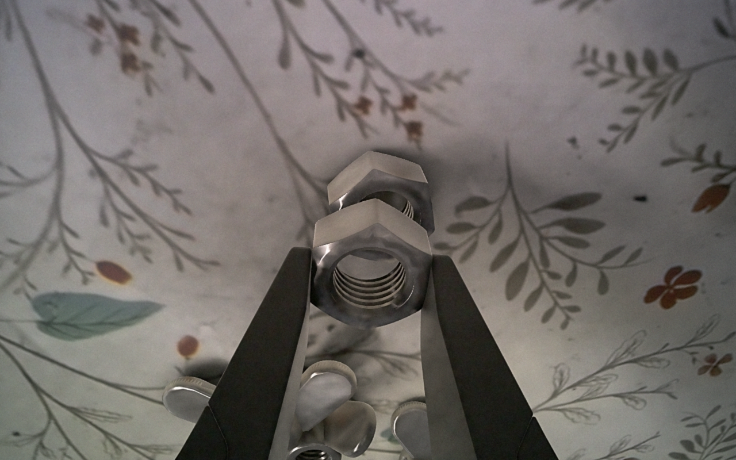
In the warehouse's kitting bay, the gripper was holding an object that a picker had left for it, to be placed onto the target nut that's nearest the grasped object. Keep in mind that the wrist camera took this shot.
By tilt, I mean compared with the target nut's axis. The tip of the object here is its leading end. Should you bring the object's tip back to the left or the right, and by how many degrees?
The left, 4°
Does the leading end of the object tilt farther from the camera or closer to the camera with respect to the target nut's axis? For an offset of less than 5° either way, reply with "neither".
neither
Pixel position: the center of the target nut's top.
[384, 221]
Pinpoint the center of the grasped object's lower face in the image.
[368, 249]
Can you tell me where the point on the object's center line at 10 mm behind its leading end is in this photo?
[369, 277]
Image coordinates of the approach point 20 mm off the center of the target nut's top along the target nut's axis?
[398, 274]
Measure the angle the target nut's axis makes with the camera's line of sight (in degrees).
33
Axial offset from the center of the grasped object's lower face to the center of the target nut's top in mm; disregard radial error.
10 mm
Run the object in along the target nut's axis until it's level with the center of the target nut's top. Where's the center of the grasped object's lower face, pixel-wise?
[362, 224]
